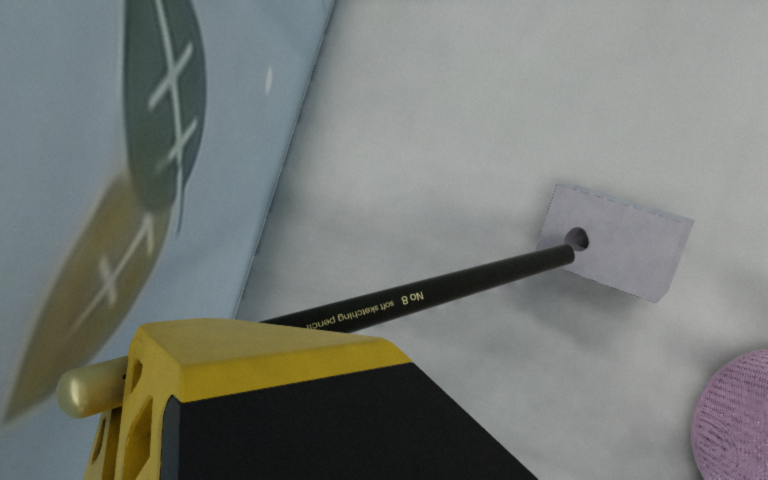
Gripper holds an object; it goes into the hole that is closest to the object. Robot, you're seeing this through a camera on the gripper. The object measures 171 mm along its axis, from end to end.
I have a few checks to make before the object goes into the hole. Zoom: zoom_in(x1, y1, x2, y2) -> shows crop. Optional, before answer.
zoom_in(520, 190, 640, 310)
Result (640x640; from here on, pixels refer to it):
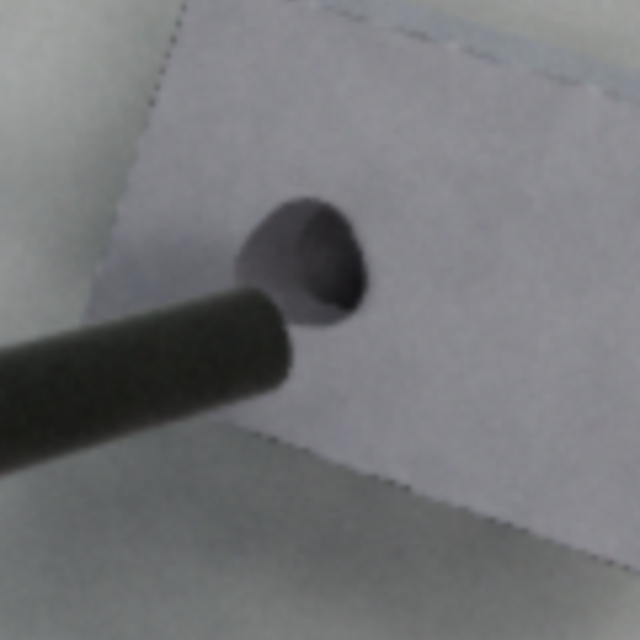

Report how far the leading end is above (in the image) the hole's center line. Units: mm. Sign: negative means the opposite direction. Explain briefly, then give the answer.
Leading end at x=240, y=343, hole at x=302, y=265
Gap along the axis ≈ 28.9 mm
Pushed straight in, it lands at x=346, y=313
Its miss has a component of 46.2 px toward the bottom of the picture
Scale that way ≈ 13.96 px/mm
Offset = 46.2 / 13.96 = 3.3 mm
=> -3.3

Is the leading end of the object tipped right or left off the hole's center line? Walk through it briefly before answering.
Leading end at x=240, y=343
20 mm back along its center line: x=98, y=383
If it were straight, that would be at x=152, y=367
The difference has a component of 55.7 px left
At about 16.61 px/mm, that's 55.7 / 16.61 = 3.4 mm
Its back end leans asin(3.4 / 20) = 10° that way, so its leading end points right
=> Right

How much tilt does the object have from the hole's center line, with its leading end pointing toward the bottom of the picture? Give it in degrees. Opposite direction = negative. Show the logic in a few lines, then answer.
Leading end at x=240, y=343
20 mm back along its center line: x=98, y=383
If it were straight, that would be at x=152, y=367
The difference has a component of 19.2 px toward the bottom of the picture
At about 16.74 px/mm, that's 19.2 / 16.74 = 1.1 mm
Its back end leans asin(1.1 / 20) = 3° that way, so its leading end points toward the top of the picture
=> -3

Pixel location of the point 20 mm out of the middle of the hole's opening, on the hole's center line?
x=228, y=281
